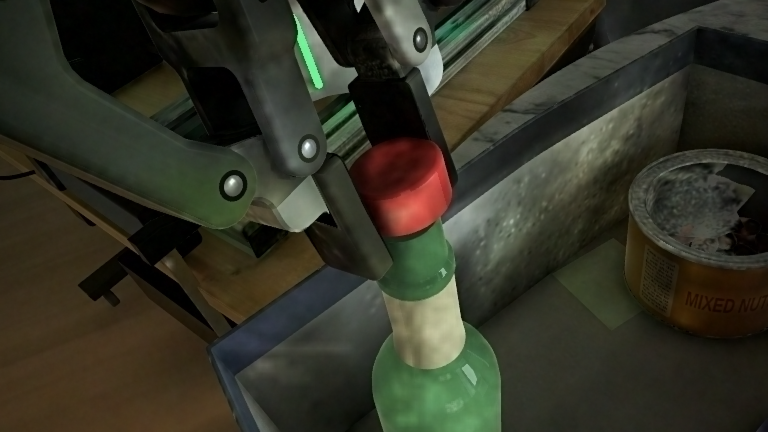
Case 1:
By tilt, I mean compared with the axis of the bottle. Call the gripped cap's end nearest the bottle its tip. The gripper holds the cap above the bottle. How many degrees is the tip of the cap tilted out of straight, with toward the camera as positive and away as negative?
+3°
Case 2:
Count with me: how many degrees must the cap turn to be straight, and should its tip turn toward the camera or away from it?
3 degrees, away from the camera.
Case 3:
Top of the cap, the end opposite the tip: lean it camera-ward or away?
Camera-ward
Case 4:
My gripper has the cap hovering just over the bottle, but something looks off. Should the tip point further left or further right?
Further left.
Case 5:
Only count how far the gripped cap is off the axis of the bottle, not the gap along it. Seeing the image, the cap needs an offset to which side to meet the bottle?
The left
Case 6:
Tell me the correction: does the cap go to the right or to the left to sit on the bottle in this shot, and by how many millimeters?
To the left, 2 millimeters
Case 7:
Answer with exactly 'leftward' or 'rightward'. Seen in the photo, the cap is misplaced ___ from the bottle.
rightward
